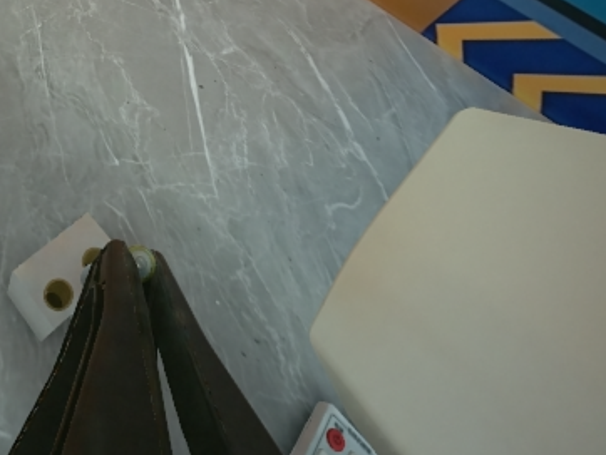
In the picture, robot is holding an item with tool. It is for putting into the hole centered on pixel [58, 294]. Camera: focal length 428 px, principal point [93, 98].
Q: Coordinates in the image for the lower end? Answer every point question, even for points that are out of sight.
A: [93, 279]
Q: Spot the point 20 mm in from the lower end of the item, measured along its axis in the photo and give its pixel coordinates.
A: [111, 272]
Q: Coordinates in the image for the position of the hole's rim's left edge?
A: [45, 293]
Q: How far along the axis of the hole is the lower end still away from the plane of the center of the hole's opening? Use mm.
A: Can't tell exactly when looking along the axis: probably 26 to 47 mm. A side view would settle it.
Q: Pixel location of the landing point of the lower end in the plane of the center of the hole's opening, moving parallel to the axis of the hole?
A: [77, 296]
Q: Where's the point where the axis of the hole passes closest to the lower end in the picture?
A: [71, 277]
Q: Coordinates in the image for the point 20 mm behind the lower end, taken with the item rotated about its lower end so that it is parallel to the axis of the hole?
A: [105, 265]
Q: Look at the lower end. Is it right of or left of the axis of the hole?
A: right
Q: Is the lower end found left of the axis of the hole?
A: no
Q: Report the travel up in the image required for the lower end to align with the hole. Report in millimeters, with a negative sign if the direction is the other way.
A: 0
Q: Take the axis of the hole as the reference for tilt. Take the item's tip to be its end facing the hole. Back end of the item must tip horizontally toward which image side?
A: Left
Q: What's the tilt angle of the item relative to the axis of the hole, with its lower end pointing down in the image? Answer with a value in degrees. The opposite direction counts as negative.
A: -6
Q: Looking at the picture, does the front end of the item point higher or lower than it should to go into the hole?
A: higher
